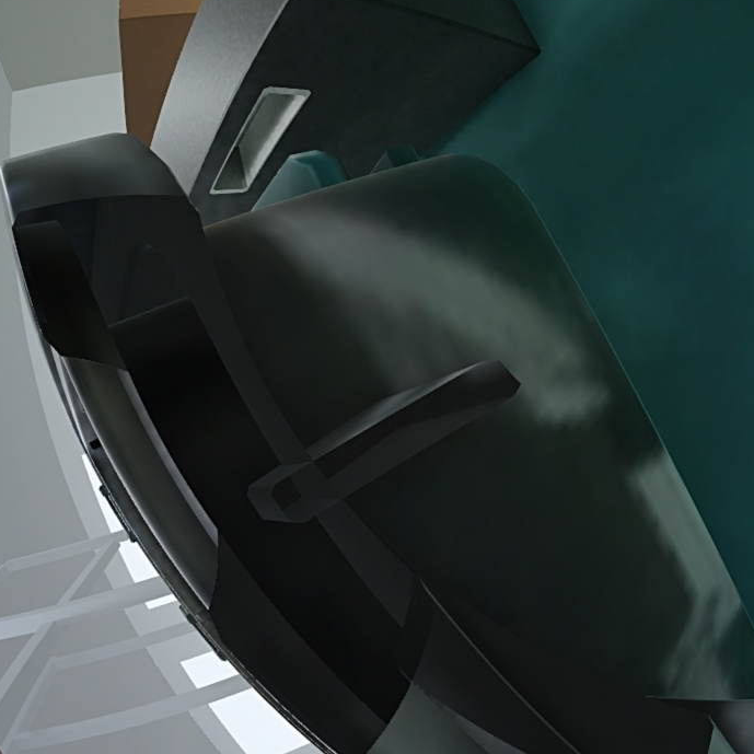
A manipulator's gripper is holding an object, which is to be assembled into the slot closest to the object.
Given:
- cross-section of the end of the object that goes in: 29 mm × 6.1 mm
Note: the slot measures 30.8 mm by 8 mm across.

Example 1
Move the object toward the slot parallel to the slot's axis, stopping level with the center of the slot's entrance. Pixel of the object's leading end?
(261, 124)

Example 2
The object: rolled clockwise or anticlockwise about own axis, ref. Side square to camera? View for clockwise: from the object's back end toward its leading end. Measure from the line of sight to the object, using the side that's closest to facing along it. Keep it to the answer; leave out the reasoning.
clockwise

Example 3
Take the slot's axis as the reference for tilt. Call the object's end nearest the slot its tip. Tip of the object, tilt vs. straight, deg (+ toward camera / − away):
6°

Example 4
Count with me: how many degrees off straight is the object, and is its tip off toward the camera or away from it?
6 degrees, toward the camera.

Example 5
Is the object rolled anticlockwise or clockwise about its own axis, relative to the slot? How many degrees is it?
clockwise, 1 degree

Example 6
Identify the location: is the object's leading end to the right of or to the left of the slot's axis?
right

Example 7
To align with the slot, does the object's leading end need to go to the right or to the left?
left

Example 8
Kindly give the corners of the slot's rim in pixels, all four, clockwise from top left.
(264, 92), (307, 95), (246, 188), (211, 190)

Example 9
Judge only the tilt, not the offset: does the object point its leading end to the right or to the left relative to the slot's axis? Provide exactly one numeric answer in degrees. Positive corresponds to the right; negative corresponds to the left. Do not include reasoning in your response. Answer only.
-10

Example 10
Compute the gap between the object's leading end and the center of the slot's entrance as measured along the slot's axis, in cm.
1.27 cm

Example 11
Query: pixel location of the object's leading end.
(276, 188)

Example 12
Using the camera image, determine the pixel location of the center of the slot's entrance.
(253, 147)

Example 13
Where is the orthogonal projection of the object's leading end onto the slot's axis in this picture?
(267, 208)

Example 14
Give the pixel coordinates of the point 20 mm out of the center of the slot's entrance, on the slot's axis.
(278, 246)

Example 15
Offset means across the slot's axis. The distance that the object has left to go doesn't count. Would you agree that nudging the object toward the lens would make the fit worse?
Yes

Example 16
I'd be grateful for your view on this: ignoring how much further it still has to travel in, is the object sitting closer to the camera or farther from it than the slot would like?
closer
